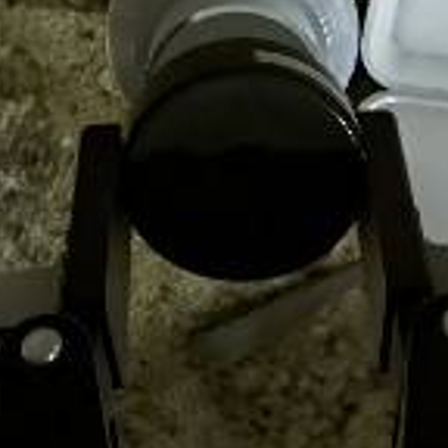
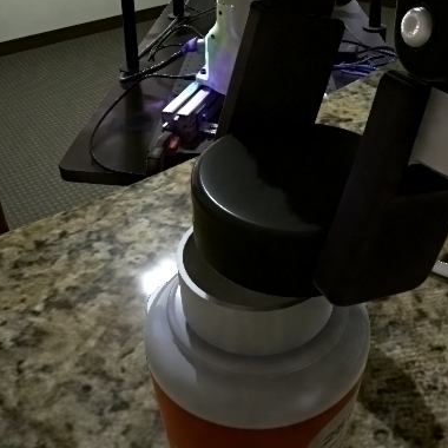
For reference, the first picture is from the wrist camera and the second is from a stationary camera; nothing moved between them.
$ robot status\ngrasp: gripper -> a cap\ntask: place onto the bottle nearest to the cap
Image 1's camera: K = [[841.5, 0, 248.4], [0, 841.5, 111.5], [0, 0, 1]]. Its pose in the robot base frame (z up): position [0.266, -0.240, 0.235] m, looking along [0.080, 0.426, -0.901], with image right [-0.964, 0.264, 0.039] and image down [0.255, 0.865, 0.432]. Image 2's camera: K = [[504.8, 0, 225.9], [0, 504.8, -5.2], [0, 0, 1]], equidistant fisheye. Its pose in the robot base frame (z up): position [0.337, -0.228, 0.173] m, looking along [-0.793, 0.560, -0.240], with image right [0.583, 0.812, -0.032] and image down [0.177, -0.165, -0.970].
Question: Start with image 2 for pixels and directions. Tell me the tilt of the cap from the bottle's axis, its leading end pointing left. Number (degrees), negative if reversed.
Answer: 1
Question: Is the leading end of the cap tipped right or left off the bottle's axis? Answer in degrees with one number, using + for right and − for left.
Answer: -1
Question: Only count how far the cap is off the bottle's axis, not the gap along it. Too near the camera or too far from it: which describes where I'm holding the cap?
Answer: Too far from it.
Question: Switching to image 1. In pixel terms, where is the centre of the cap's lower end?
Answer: (241, 142)
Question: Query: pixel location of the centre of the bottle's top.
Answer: (236, 91)
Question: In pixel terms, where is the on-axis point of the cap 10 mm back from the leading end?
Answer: (243, 172)
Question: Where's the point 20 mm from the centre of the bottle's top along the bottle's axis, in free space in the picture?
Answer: (239, 145)
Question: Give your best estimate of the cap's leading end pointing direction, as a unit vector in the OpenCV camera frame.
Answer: [-0.04, -0.46, 0.89]
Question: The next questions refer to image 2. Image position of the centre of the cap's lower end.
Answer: (294, 227)
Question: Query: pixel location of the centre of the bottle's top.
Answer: (257, 252)
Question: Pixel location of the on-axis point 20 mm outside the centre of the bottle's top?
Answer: (257, 169)
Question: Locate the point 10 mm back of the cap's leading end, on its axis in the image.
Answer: (297, 187)
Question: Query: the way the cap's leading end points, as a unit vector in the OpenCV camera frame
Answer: [0.01, 0.97, 0.23]
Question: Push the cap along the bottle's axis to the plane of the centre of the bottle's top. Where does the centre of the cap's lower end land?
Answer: (294, 237)
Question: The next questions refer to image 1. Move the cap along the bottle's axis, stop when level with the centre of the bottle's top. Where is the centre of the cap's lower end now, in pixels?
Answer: (241, 134)
